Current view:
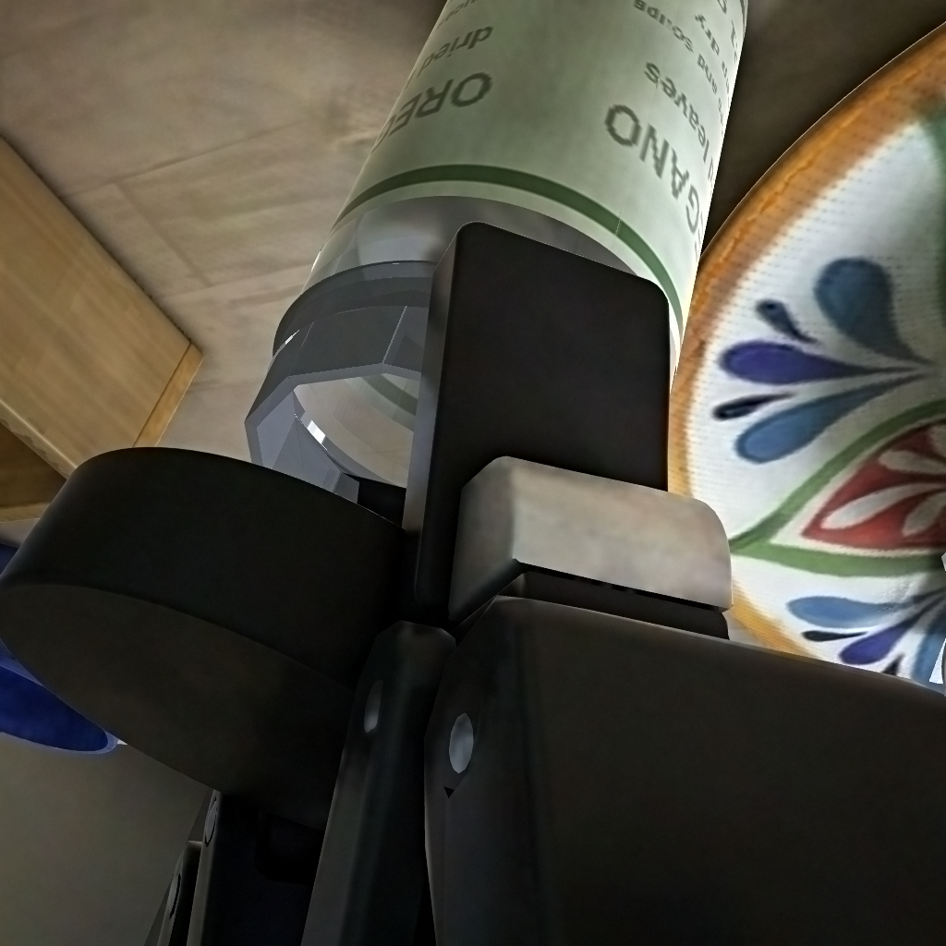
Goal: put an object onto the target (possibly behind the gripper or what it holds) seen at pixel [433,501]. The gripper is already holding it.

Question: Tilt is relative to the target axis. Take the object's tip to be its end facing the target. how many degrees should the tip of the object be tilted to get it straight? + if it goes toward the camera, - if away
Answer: -2°
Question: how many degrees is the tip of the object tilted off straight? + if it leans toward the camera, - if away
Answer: +2°
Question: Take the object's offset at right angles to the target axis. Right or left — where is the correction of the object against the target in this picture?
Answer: Right
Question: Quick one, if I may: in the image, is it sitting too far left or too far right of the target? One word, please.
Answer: left
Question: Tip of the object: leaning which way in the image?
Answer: Right
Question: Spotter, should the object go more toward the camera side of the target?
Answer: No
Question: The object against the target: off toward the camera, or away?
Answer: toward the camera
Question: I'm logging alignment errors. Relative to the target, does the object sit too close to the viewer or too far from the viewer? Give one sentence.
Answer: It sits too close to the viewer.
